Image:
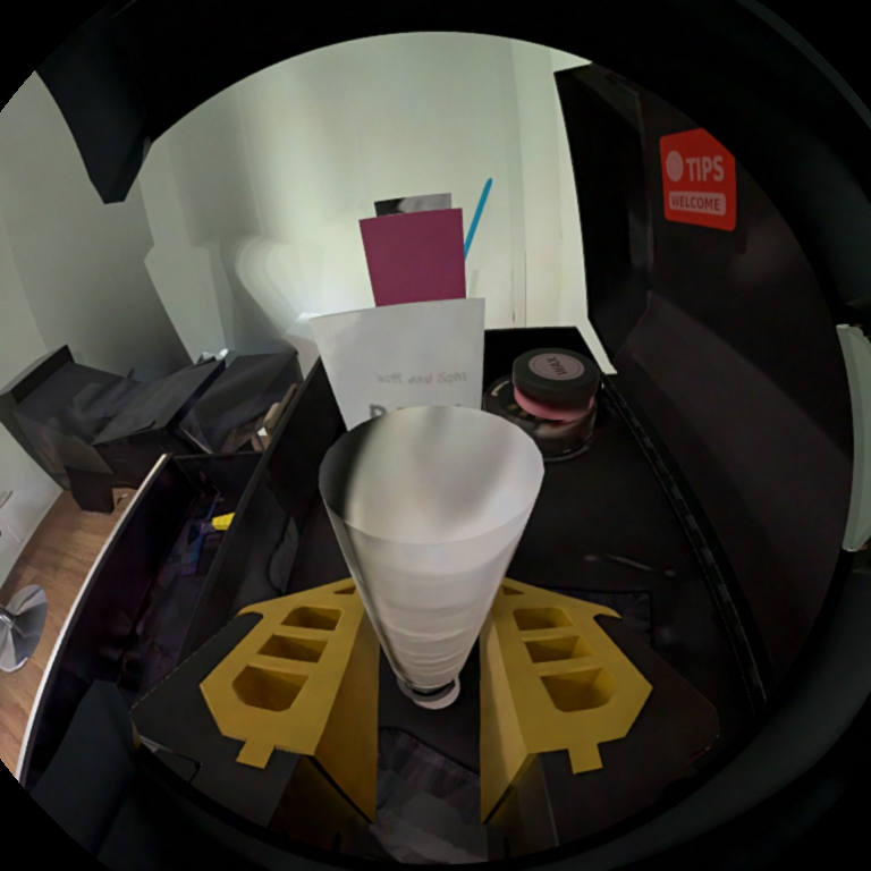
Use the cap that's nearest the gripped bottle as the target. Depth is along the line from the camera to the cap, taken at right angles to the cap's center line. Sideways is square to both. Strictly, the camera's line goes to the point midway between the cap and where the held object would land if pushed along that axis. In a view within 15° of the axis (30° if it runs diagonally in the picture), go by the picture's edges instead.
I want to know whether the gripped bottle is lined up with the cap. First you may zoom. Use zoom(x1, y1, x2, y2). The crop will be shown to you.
zoom(350, 600, 470, 720)
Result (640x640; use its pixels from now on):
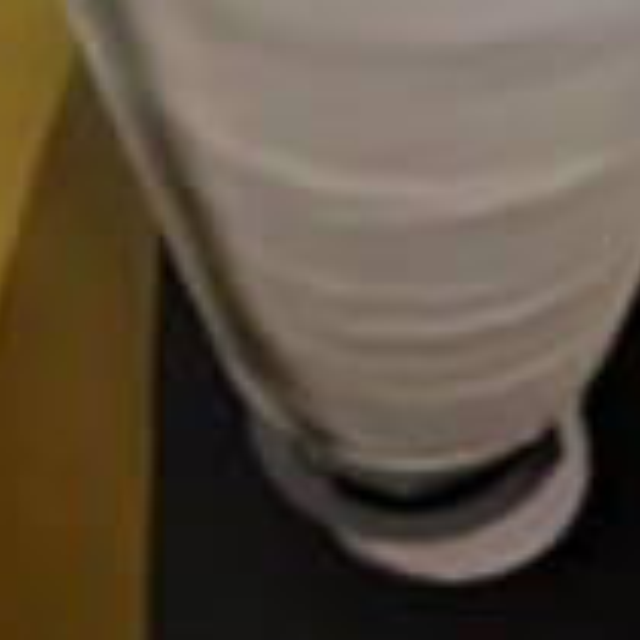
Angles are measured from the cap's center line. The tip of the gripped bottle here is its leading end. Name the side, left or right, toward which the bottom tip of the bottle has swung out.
left
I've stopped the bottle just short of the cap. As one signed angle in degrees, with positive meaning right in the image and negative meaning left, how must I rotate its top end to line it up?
-7°
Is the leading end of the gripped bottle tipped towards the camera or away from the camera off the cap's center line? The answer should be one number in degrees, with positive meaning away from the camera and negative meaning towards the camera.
3
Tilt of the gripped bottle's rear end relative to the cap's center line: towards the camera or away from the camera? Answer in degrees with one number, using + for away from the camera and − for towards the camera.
-3
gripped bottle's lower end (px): x=406, y=383
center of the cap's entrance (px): x=412, y=392
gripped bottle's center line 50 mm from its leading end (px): x=415, y=115
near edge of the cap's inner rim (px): x=467, y=504
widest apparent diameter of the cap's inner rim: 268 px
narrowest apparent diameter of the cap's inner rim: 236 px
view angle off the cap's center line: 17°
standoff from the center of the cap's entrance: 3.6 mm
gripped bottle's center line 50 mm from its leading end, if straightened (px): x=280, y=114
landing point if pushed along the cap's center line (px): x=412, y=395
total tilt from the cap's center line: 7°
